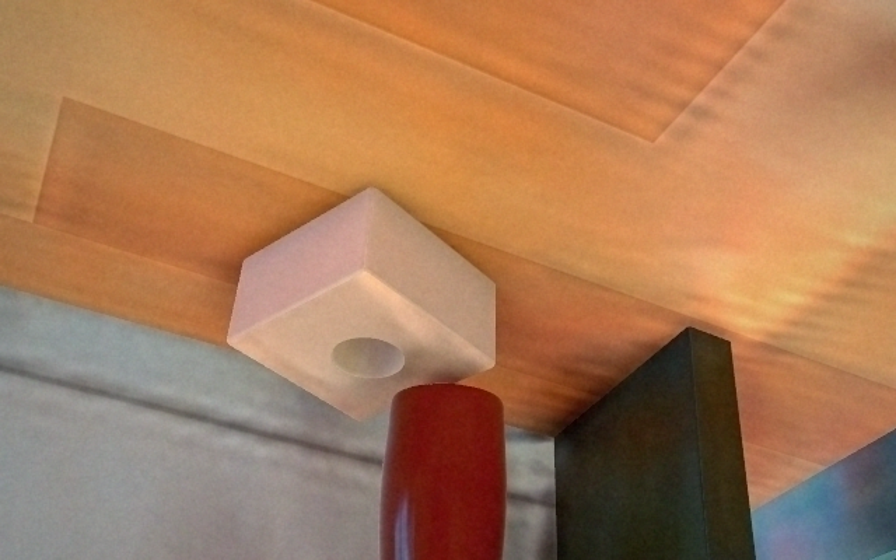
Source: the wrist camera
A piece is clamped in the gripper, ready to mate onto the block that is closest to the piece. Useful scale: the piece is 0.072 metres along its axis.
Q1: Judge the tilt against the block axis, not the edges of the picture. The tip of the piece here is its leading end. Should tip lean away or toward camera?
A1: away

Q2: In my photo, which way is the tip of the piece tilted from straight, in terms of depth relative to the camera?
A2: Toward the camera

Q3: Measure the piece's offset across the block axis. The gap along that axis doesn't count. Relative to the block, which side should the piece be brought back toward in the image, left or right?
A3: Left

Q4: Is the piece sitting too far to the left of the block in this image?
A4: No

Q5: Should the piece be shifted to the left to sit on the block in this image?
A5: Yes

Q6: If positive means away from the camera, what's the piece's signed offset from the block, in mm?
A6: +3.2 mm
